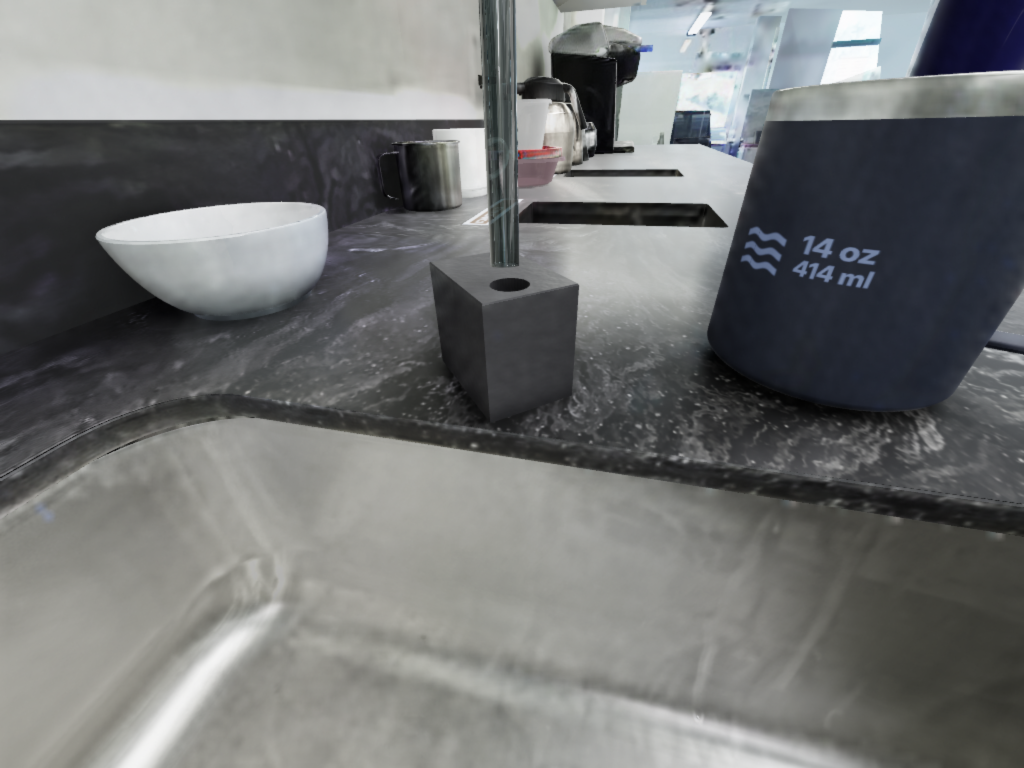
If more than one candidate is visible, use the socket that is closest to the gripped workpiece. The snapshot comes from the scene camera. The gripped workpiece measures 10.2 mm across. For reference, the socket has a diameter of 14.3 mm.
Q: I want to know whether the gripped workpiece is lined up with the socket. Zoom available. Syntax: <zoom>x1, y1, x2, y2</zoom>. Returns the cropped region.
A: <zoom>420, 130, 600, 310</zoom>
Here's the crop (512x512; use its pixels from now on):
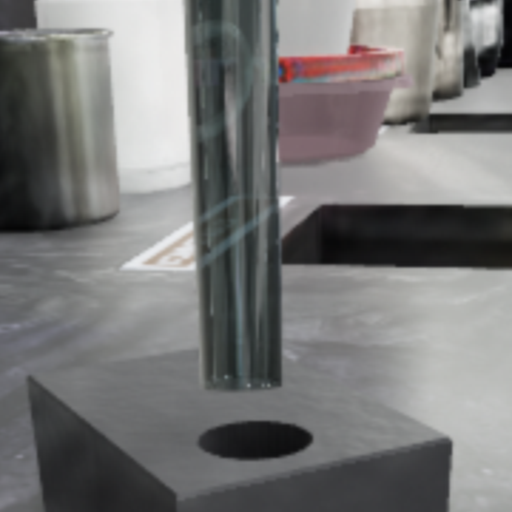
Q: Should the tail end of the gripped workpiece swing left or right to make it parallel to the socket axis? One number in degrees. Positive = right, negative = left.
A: 0
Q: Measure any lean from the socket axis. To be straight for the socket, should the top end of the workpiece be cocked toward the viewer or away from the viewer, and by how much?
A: Toward the viewer, 8°
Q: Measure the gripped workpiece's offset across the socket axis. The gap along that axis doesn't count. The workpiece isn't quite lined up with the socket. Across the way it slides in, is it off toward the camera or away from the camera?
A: away
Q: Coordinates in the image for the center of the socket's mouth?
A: (255, 439)
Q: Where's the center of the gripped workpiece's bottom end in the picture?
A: (241, 384)
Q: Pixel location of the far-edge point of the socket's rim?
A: (254, 420)
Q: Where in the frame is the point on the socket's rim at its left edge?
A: (197, 441)
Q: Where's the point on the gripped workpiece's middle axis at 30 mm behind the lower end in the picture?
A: (233, 107)
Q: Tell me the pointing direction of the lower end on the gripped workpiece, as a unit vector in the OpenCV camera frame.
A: [0.02, 0.90, 0.43]
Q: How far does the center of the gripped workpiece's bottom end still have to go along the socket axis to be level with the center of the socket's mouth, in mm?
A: 6.1 mm
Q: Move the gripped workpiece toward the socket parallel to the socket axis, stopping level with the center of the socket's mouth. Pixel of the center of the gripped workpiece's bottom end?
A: (243, 433)
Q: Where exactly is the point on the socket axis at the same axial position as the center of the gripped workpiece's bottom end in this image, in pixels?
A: (253, 390)
